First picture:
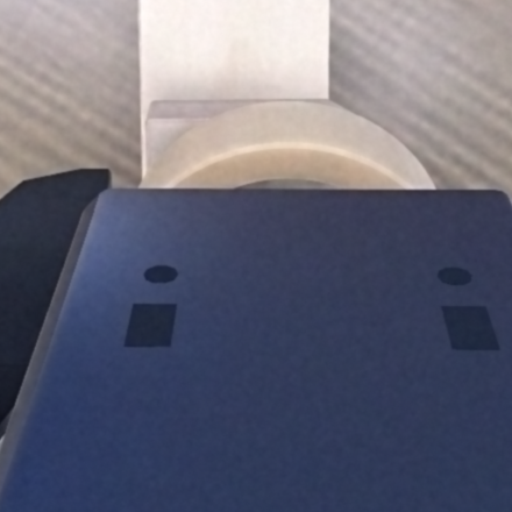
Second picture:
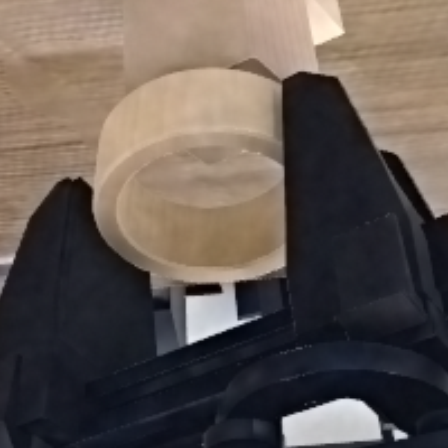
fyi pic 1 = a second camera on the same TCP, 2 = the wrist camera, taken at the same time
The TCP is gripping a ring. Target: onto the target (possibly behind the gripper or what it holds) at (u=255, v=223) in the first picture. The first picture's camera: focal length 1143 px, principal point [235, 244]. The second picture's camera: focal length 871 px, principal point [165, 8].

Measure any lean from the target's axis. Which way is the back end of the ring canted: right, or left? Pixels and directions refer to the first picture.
It's canted left.
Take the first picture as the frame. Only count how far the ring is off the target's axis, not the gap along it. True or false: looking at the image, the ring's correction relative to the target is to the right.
False
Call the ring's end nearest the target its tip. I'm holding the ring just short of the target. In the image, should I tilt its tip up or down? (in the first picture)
Down
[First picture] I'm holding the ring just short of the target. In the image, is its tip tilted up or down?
Up
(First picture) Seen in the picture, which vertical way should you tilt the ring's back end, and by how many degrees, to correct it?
Up, 14°
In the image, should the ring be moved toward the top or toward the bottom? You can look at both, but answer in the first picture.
Top
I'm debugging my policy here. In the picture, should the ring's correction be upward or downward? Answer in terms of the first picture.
Upward
